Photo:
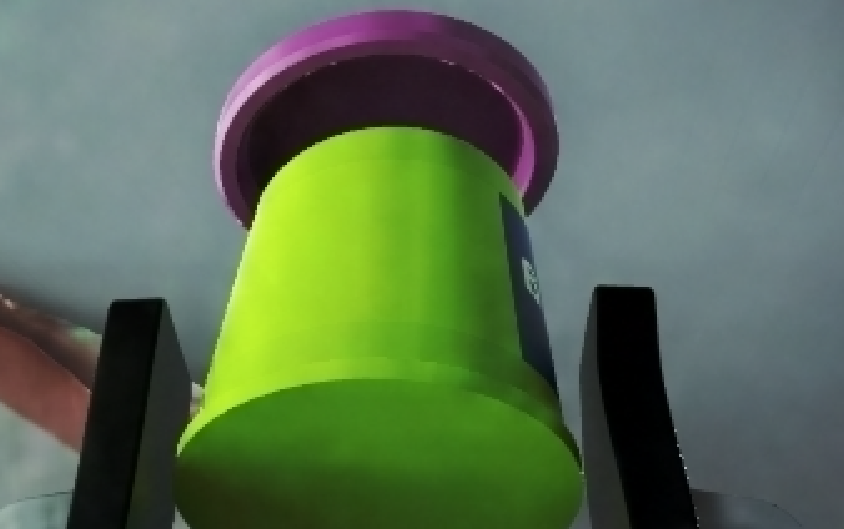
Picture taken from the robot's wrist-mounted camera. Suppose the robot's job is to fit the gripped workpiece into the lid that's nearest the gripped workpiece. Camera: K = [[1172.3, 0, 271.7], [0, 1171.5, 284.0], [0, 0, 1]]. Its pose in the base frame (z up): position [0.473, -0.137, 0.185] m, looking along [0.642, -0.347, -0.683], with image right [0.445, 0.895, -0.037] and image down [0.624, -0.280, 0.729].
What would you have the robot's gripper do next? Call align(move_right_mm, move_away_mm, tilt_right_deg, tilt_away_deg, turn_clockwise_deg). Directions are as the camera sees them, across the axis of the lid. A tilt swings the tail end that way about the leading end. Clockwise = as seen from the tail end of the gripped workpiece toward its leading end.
align(-0.3, -0.3, 2, 0, 0)
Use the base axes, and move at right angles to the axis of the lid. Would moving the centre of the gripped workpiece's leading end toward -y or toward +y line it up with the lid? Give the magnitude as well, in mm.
-y, 0.2 mm
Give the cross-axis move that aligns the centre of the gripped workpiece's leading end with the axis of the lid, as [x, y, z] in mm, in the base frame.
[-0.4, -0.2, 0.0]
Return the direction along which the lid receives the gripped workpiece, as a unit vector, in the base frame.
[0.00, 0.00, -1.00]
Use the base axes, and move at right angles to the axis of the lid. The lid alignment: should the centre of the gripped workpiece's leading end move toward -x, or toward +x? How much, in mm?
-x, 0.4 mm
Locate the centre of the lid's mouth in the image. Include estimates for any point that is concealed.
(384, 169)
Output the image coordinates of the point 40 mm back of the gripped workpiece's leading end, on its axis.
(388, 450)
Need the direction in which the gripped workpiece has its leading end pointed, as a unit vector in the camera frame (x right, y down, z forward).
[0.07, -0.73, 0.68]
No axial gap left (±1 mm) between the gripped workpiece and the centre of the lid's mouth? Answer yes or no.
No
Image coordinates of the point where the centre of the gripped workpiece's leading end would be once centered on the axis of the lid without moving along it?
(386, 218)
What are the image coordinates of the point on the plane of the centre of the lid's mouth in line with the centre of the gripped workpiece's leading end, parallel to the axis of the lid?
(386, 170)
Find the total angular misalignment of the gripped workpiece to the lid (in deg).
2°
